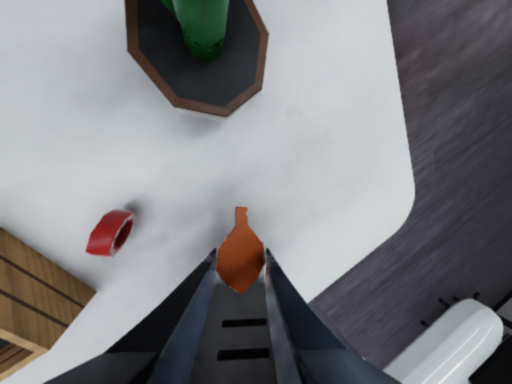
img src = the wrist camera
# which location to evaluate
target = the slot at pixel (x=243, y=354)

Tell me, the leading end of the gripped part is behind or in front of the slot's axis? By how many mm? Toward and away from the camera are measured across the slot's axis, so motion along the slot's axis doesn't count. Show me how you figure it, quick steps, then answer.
Leading end at (241, 293), slot at (243, 354)
Gap along the axis ≈ 28.3 mm
Pushed straight in, it lands at (243, 323)
Its miss has a component of 29.8 px away from the viewer
Scale that way ≈ 1.81 px/mm
Offset = 29.8 / 1.81 = 16.5 mm
Answer: behind, 16.5 mm
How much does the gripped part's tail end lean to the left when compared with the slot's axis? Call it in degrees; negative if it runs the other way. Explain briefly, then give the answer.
Leading end at (241, 293)
50 mm back along its center line: (241, 218)
If it were straight, that would be at (239, 225)
The difference has a component of 2.8 px to the right
At about 1.63 px/mm, that's 2.8 / 1.63 = 1.7 mm
Its tail end leans asin(1.7 / 50) = 2° that way, so its leading end points to the left
Answer: -2
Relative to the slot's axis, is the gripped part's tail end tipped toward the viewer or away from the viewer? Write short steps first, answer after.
Leading end at (241, 293)
50 mm back along its center line: (241, 218)
If it were straight, that would be at (239, 225)
The difference has a component of 8.9 px away from the viewer
At about 0.74 px/mm, that's 8.9 / 0.74 = 12.0 mm
Its tail end leans asin(12.0 / 50) = 14° that way, so its leading end points toward the viewer
Answer: away
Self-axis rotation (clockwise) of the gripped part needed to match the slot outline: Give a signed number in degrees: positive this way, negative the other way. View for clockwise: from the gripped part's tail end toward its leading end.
17
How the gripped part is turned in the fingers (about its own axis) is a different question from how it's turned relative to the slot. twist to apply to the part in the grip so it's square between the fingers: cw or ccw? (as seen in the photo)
cw
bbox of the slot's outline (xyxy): [216, 347, 270, 360]
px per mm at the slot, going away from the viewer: 2.1
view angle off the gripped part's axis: 55 deg
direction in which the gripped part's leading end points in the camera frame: [0.01, 1.00, 0.02]
